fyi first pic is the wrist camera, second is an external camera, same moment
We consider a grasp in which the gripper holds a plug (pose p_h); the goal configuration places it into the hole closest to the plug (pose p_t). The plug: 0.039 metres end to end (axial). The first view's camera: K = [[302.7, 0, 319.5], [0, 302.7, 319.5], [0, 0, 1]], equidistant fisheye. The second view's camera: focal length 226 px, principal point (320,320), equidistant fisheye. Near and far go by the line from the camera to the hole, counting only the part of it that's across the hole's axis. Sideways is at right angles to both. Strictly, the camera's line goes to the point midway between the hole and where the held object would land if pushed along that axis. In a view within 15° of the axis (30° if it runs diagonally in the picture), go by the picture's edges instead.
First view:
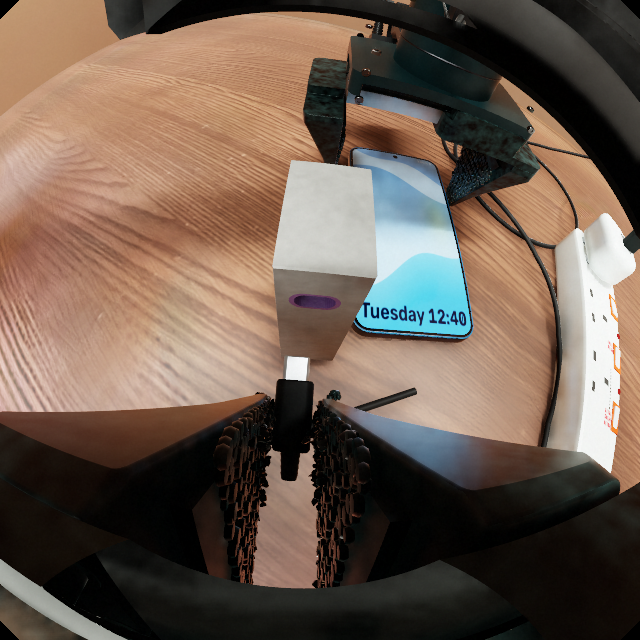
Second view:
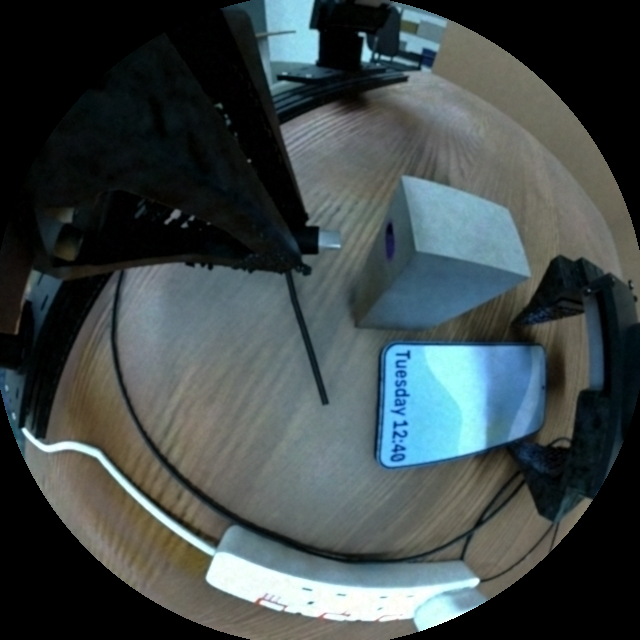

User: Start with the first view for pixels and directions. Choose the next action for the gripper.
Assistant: Tilt the plug's back end 6° to the near side, pivoting on its leading end. Shift the plug 4 mm right and 9 mm to the near side. Then push it straight in.
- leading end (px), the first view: (297,356)
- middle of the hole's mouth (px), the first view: (314,302)
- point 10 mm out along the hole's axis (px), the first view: (312,332)
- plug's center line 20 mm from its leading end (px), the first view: (292,420)
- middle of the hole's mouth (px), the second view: (389,240)
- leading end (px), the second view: (340,240)
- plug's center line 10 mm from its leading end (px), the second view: (313,239)
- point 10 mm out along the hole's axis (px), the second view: (359,236)
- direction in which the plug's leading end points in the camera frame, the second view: [1.00, 0.03, -0.08]
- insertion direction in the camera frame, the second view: [1.00, 0.06, 0.01]
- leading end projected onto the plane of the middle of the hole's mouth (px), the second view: (381,244)
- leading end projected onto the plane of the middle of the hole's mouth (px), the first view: (301,312)
